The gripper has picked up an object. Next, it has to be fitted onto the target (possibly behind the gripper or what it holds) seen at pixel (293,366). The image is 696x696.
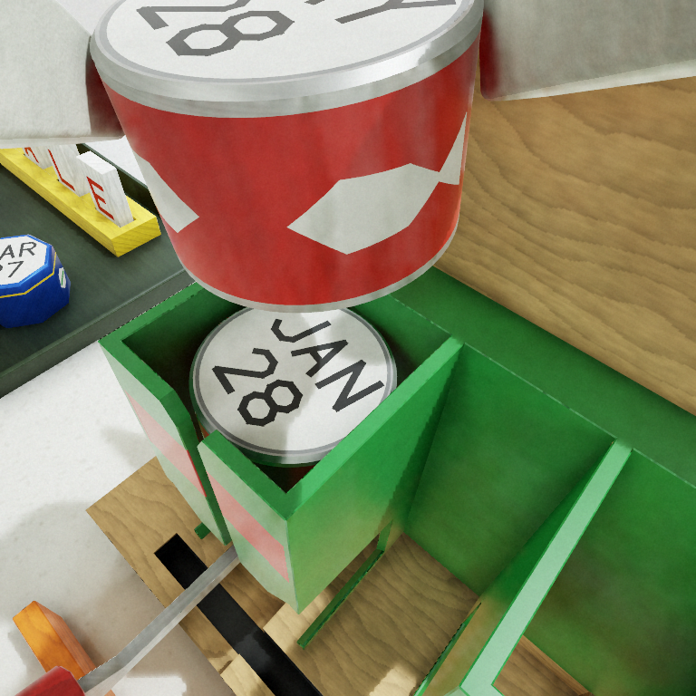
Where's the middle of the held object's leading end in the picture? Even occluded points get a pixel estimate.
(315, 213)
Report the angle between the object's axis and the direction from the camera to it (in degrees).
53.9 degrees
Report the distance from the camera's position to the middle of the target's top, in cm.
13.5 cm
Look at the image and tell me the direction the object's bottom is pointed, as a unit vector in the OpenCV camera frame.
[0.07, 0.62, 0.78]
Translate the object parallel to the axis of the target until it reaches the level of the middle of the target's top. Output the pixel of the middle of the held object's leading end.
(317, 364)
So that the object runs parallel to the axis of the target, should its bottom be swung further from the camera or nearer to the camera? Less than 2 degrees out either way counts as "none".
none
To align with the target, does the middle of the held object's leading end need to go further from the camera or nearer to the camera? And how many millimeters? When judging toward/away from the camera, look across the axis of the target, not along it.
nearer, 0.4 mm
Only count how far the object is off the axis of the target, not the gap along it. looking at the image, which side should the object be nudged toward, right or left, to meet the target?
left
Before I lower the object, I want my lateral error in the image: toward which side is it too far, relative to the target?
The right.
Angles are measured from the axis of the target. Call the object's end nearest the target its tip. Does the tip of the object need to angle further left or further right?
Further left
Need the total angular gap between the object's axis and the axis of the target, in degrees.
6.4 degrees
